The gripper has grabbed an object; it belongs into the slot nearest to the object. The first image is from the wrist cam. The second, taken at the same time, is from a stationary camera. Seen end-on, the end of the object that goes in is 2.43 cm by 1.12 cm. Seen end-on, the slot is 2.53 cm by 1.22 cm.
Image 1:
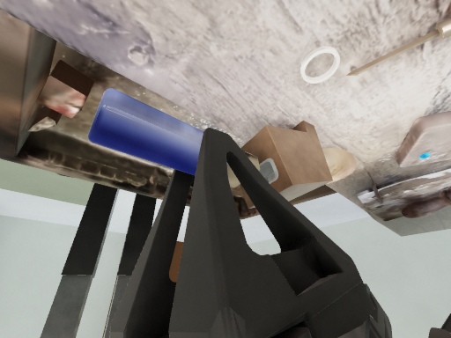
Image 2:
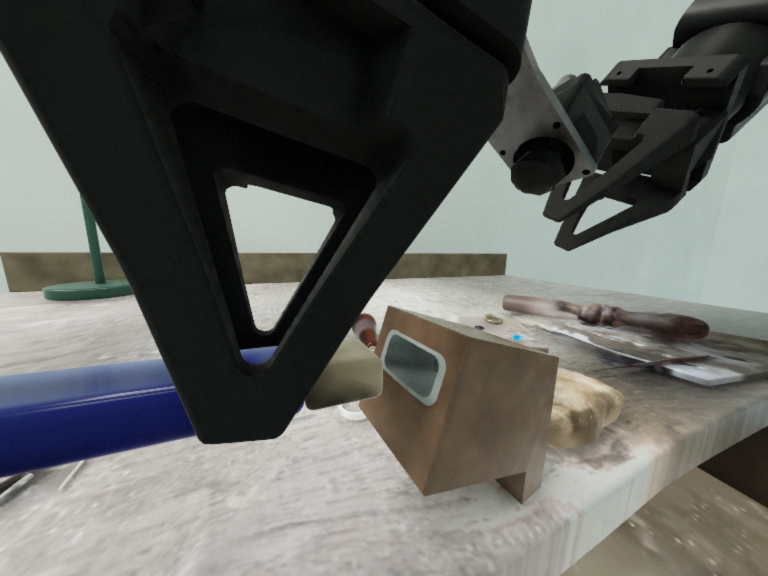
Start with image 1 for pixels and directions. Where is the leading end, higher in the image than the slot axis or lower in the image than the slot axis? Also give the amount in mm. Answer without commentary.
3.1 mm higher
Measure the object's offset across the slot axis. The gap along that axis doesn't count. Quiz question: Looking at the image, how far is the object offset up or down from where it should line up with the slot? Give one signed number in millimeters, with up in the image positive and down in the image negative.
+3.1 mm
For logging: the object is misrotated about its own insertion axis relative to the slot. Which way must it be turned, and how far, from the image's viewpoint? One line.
clockwise 4 degrees
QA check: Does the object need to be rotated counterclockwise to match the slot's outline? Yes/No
No
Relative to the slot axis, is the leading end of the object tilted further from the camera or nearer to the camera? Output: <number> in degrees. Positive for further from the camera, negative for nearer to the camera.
0
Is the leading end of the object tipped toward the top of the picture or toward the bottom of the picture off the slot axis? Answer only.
down
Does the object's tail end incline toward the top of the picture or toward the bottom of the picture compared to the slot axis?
up
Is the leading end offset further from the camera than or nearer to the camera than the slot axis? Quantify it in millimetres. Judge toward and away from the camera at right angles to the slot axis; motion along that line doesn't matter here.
0.9 mm nearer
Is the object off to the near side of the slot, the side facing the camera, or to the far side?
near
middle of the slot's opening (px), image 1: (258, 177)
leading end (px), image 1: (246, 173)
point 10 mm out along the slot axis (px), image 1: (247, 178)
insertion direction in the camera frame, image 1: [0.79, -0.01, 0.62]
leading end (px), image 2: (370, 364)
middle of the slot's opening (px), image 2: (407, 362)
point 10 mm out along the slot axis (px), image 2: (381, 359)
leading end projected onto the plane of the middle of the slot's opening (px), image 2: (401, 367)
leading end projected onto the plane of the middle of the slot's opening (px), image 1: (259, 172)
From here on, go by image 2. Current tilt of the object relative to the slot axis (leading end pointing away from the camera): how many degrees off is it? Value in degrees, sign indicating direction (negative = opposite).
-12
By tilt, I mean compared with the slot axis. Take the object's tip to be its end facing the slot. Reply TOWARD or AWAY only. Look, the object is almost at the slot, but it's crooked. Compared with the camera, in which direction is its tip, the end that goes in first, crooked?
TOWARD
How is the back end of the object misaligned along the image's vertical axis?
Tilted down
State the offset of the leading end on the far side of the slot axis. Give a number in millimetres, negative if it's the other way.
2.8
